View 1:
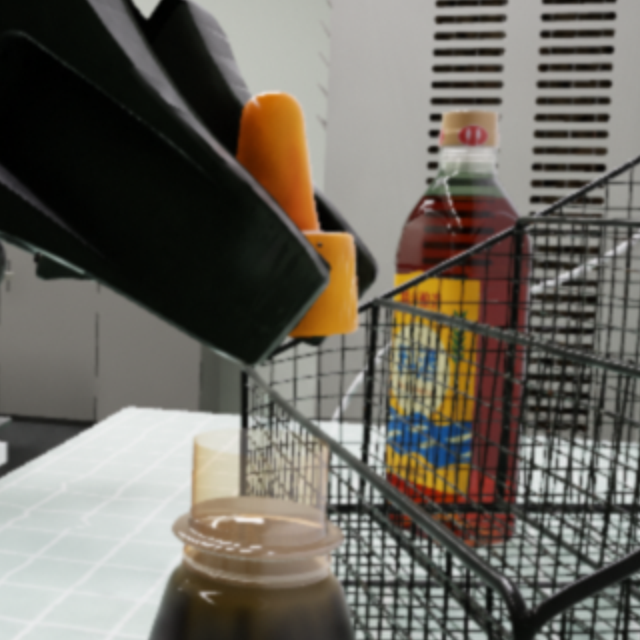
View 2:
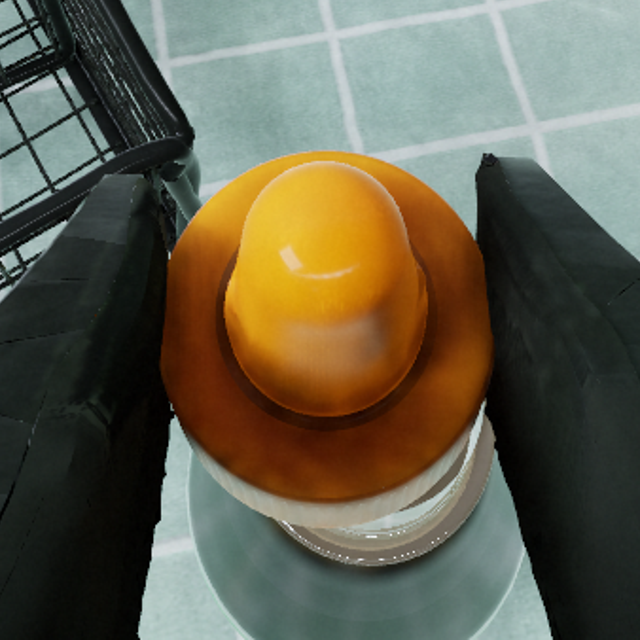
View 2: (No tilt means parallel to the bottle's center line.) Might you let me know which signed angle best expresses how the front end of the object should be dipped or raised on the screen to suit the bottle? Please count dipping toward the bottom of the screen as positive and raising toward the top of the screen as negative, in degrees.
+3°
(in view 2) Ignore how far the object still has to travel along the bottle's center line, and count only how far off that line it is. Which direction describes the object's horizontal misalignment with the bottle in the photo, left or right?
Left
